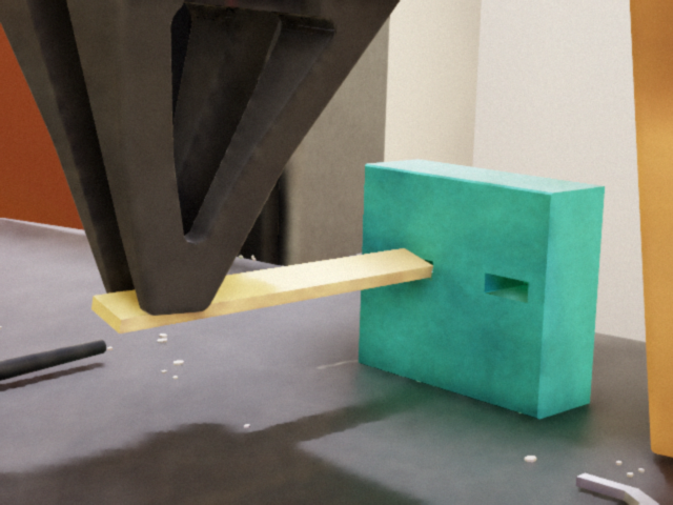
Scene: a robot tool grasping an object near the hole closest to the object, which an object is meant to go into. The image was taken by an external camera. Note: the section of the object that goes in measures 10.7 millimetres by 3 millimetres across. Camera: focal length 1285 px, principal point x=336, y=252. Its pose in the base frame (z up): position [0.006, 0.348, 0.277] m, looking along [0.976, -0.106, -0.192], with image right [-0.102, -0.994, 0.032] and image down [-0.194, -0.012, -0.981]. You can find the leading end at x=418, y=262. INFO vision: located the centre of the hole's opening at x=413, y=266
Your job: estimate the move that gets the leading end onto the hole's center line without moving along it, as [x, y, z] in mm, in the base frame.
[1.6, 1.3, -1.5]
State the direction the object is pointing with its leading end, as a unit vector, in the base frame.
[0.60, -0.80, 0.00]
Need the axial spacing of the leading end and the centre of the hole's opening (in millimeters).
1
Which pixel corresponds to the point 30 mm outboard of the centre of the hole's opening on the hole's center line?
x=321, y=282
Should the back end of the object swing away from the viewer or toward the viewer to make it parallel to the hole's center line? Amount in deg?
1 deg toward
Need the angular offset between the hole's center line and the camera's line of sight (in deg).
44
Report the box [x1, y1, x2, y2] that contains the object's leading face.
[401, 248, 435, 277]
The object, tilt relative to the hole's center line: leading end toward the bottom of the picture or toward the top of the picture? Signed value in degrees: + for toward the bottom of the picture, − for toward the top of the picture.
0
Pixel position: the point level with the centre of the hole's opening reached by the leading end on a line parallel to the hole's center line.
x=420, y=262
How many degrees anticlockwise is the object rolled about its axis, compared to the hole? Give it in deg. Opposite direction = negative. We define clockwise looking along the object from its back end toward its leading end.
-14
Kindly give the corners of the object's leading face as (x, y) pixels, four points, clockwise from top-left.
x=404, y=248, x=435, y=265, x=432, y=277, x=401, y=259
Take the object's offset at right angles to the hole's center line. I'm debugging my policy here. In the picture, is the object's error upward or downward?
Upward
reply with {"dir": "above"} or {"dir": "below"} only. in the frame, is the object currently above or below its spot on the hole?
{"dir": "above"}
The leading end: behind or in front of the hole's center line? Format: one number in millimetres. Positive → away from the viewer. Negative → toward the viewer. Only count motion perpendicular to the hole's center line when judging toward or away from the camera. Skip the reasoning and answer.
-2
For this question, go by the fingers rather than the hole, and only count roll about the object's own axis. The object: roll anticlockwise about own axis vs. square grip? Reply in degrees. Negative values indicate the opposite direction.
-11
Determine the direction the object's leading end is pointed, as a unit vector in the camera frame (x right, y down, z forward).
[0.73, -0.11, 0.67]
